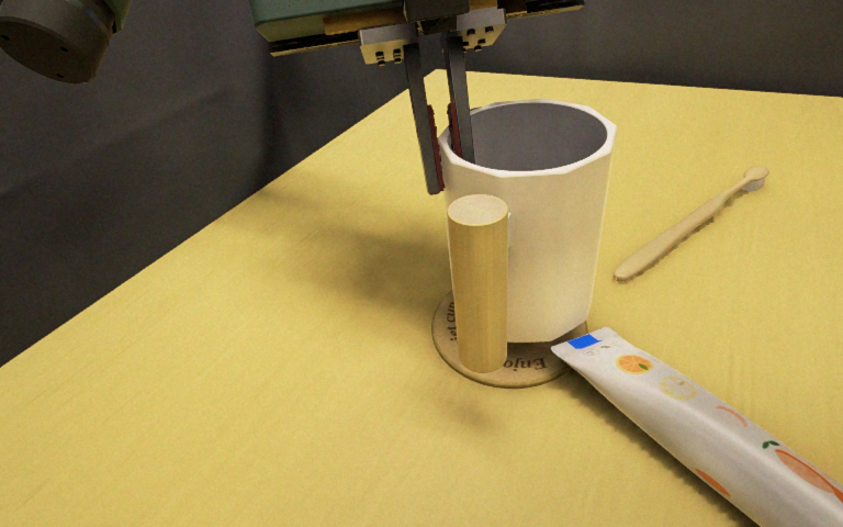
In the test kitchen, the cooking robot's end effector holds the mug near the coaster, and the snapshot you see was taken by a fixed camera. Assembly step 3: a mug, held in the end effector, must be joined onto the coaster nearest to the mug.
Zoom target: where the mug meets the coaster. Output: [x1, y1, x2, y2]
[300, 50, 710, 460]
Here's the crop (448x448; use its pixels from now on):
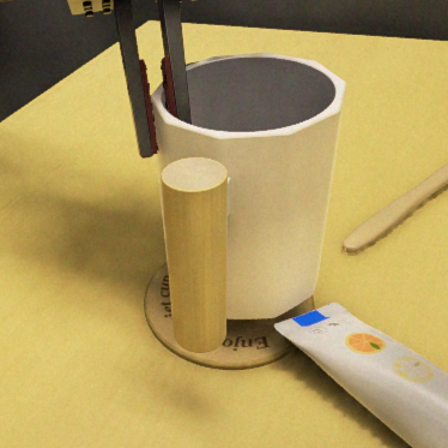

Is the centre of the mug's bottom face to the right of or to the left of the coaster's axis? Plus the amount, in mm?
8.2 mm right

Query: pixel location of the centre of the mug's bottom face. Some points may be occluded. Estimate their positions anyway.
[242, 264]

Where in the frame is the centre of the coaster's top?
[226, 296]

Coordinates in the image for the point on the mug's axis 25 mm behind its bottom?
[242, 230]

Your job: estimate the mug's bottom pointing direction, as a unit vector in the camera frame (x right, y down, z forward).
[0.12, 0.77, 0.63]

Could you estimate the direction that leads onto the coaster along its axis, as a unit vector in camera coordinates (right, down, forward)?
[0.10, 0.78, 0.62]

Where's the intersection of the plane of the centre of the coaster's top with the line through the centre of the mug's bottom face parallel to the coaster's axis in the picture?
[241, 295]
